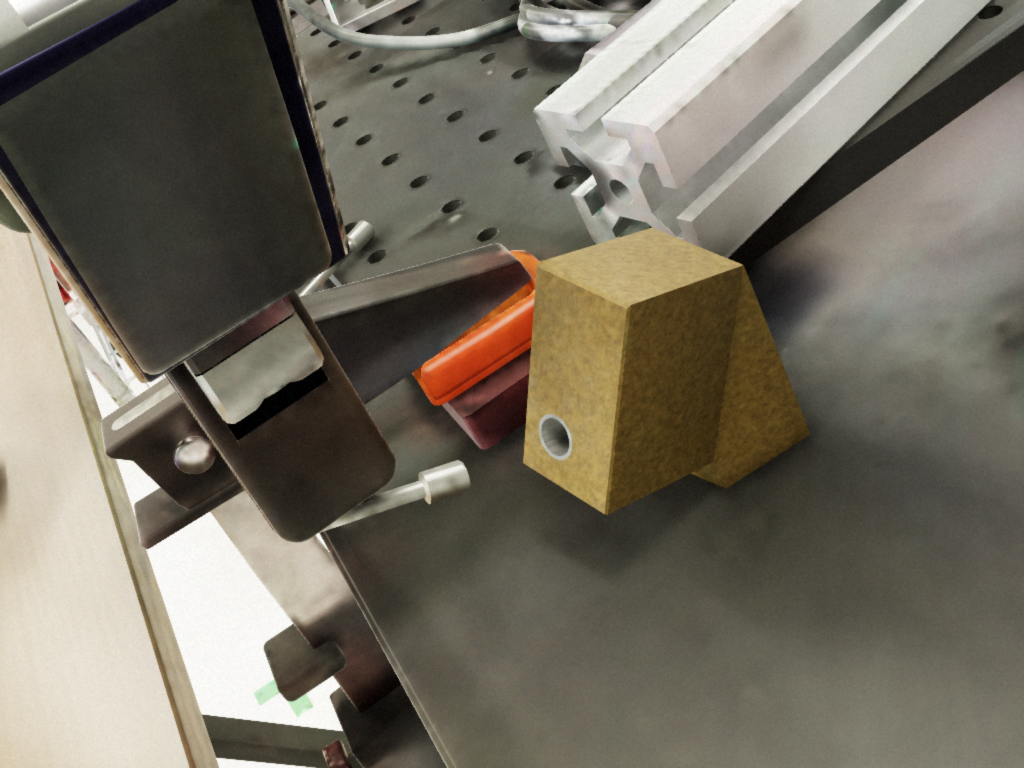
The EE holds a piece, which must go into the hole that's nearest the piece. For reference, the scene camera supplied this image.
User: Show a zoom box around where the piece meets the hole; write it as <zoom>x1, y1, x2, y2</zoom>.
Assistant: <zoom>300, 320, 660, 680</zoom>
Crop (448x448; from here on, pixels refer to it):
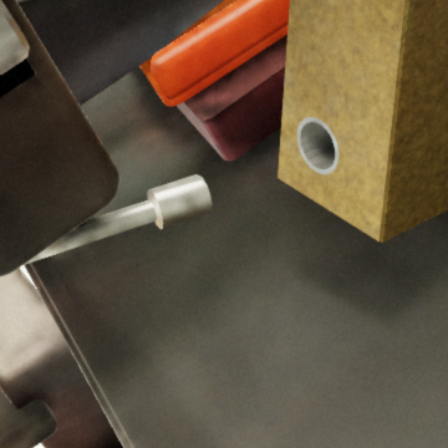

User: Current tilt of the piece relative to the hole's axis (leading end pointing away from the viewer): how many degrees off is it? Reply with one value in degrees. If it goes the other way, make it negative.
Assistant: -18

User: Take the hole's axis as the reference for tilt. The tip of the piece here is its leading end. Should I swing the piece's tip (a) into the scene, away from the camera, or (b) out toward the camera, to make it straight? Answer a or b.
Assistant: a

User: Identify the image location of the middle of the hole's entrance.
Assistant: x=317, y=145

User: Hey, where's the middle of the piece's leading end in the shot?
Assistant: x=204, y=193

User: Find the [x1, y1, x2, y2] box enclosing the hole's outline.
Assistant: [300, 121, 335, 169]

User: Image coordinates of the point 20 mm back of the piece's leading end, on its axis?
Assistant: x=64, y=239

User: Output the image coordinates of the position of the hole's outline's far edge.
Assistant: x=303, y=151

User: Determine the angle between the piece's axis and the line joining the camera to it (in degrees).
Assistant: 74°

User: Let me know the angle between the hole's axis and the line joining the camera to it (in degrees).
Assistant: 52°

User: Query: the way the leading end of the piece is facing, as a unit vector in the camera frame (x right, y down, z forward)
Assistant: [0.90, -0.28, 0.32]

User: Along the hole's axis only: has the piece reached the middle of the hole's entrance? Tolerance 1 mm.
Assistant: No

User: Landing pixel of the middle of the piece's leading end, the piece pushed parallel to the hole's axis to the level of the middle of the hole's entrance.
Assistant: x=315, y=145

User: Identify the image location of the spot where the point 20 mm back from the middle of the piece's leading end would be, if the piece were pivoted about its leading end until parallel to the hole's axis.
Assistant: x=84, y=244
